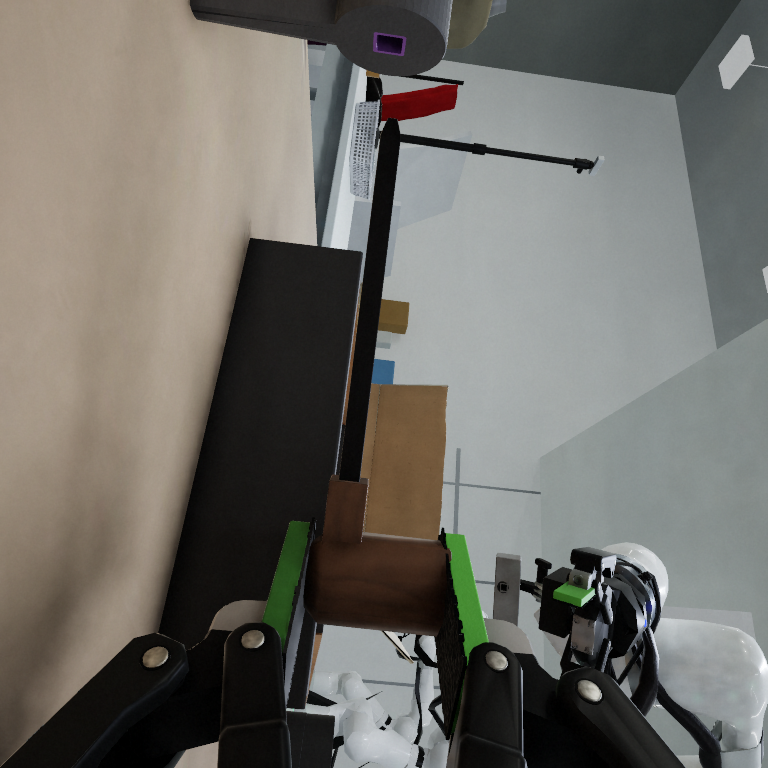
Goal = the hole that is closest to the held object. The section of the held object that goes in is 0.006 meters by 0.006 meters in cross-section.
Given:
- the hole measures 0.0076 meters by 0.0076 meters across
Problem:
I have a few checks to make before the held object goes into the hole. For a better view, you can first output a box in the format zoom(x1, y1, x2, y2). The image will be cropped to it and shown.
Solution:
zoom(310, 10, 550, 250)
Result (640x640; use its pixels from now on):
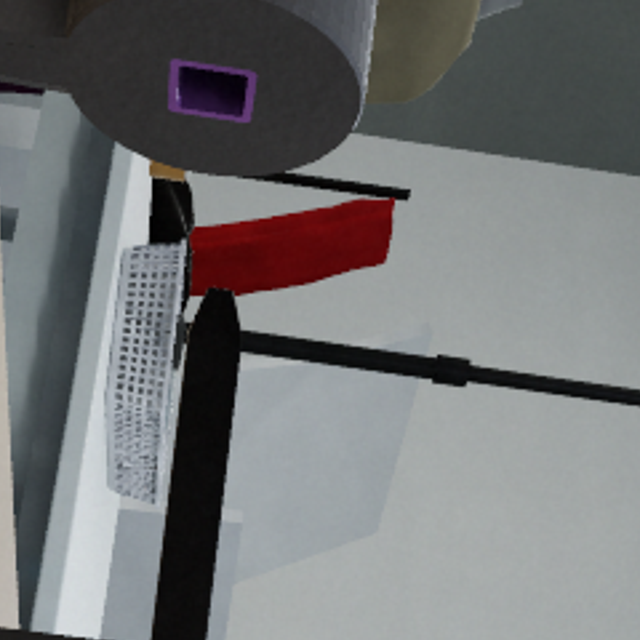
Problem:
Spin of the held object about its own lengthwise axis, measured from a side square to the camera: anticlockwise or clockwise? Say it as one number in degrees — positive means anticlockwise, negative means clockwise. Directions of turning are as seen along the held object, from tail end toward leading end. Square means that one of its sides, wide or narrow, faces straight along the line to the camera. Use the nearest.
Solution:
1
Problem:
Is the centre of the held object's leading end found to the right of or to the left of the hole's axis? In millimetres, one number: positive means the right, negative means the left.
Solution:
3.6
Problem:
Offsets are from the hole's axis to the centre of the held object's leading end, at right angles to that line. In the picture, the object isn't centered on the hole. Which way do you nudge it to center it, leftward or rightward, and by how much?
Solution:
Leftward, 3.6 mm
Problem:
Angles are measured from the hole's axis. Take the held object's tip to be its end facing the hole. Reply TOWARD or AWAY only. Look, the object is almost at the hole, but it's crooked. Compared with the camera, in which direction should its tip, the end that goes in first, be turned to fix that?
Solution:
TOWARD
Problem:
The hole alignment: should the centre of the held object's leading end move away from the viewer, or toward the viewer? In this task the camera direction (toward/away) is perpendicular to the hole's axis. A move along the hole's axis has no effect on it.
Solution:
away
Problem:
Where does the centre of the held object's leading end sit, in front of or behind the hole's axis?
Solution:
in front
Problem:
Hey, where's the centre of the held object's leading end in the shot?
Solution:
[220, 293]
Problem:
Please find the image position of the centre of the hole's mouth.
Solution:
[211, 92]
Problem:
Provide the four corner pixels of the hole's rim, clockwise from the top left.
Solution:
[178, 65], [248, 76], [242, 117], [176, 107]
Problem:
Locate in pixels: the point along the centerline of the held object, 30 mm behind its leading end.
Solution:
[188, 561]
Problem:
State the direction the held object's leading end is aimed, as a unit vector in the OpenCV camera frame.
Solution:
[0.12, -0.99, 0.02]
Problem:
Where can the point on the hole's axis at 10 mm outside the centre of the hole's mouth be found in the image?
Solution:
[200, 184]
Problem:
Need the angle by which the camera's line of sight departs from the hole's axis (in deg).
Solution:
59 degrees
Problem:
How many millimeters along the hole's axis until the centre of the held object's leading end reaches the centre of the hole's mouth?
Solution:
22.2 mm
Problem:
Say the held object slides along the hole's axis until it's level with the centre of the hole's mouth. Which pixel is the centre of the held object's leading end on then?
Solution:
[245, 87]
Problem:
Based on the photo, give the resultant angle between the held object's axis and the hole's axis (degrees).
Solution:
4 degrees
